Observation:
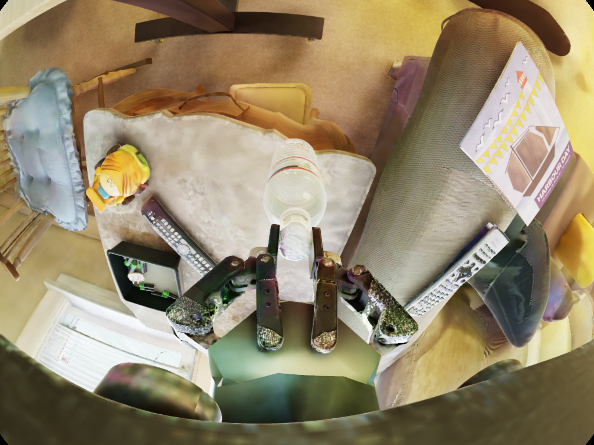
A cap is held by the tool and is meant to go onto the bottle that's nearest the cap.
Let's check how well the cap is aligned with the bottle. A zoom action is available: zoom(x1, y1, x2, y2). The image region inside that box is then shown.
zoom(230, 160, 330, 260)
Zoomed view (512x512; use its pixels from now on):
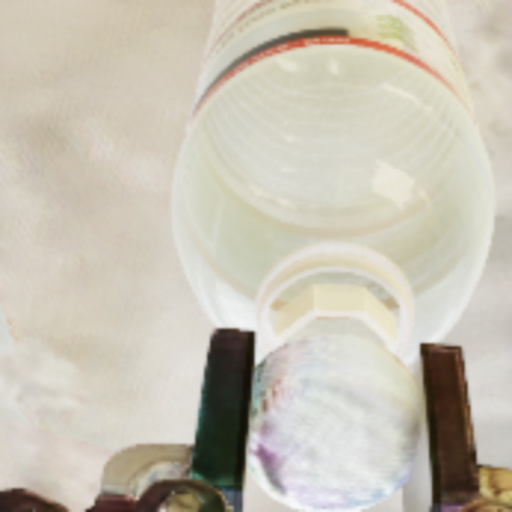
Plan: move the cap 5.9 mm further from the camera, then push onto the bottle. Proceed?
Yes. It's already straight, so go ahead.
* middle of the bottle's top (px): (335, 360)
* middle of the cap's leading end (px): (331, 406)
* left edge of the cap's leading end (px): (241, 407)
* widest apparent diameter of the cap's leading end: 178 px
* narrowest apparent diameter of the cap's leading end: 141 px
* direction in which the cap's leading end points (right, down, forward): [-0.01, -0.55, 0.84]
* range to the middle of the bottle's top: 21.3 cm
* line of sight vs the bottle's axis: 36°
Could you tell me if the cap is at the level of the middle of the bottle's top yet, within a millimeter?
no
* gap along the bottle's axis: 19.9 mm
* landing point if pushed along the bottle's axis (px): (330, 331)
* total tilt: 1°
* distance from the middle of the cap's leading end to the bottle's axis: 5.9 mm
